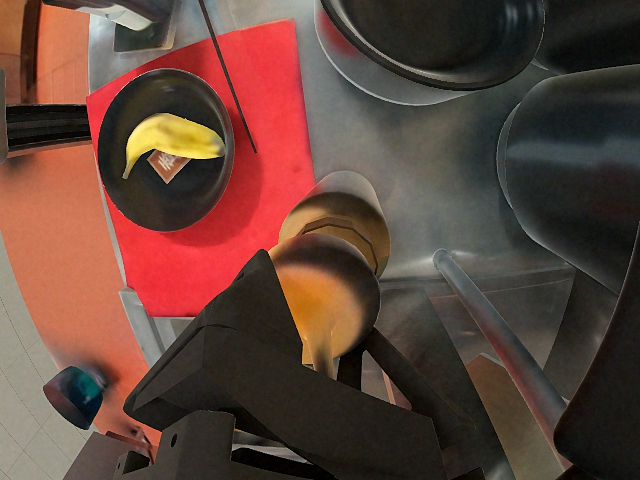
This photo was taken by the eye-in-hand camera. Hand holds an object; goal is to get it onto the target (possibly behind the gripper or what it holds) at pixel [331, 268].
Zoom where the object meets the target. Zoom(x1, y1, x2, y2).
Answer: zoom(200, 170, 510, 480)
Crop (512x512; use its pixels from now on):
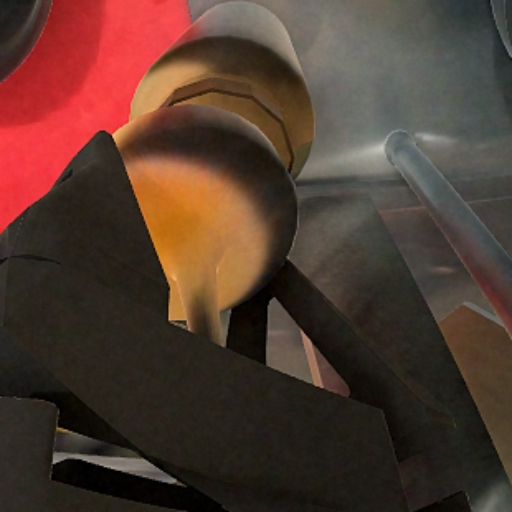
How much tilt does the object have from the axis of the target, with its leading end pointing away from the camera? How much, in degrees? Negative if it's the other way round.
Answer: -1
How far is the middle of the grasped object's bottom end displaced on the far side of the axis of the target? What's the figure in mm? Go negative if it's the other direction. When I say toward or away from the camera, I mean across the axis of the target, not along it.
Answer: -2.4
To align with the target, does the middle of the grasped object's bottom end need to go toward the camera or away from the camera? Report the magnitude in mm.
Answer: Away, 2.4 mm
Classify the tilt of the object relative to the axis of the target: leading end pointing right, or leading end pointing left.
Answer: Left
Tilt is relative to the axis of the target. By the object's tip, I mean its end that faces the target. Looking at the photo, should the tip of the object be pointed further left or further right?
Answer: It should be pointed further right.
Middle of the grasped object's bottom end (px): (185, 204)
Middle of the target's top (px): (217, 162)
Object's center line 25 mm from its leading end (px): (200, 256)
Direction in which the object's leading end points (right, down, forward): [-0.17, -0.36, 0.92]
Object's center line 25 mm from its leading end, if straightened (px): (178, 254)
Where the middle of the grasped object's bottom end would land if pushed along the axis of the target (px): (192, 154)
